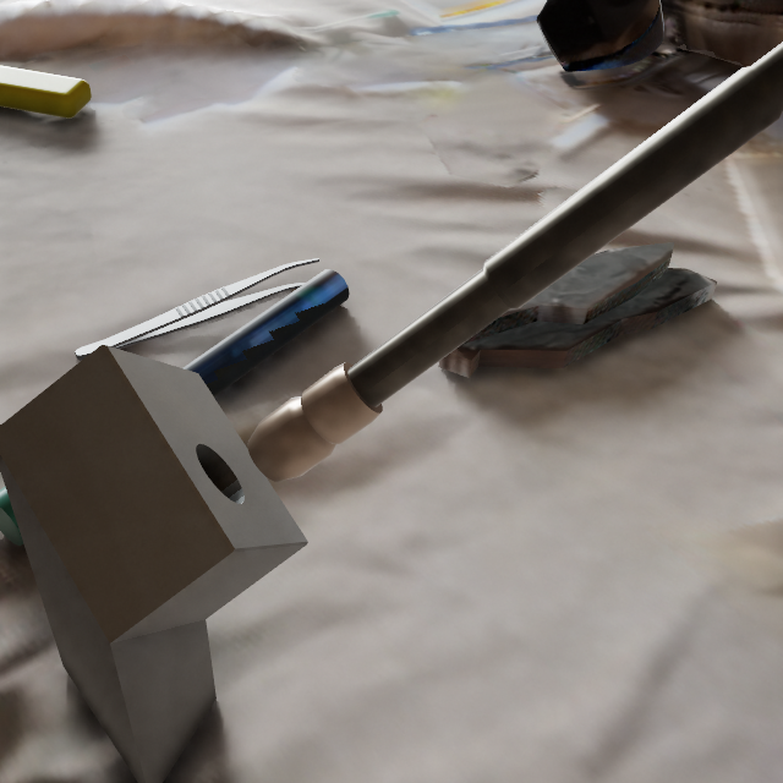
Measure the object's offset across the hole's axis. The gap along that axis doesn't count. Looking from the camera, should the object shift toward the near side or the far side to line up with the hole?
Near side
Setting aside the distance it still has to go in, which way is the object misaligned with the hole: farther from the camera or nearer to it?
Farther
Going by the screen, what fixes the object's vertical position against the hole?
Bring it higher
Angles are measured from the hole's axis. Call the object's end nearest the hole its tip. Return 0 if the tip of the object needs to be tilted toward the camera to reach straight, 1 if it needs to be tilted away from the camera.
0
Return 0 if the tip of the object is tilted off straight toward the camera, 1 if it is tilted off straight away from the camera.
1
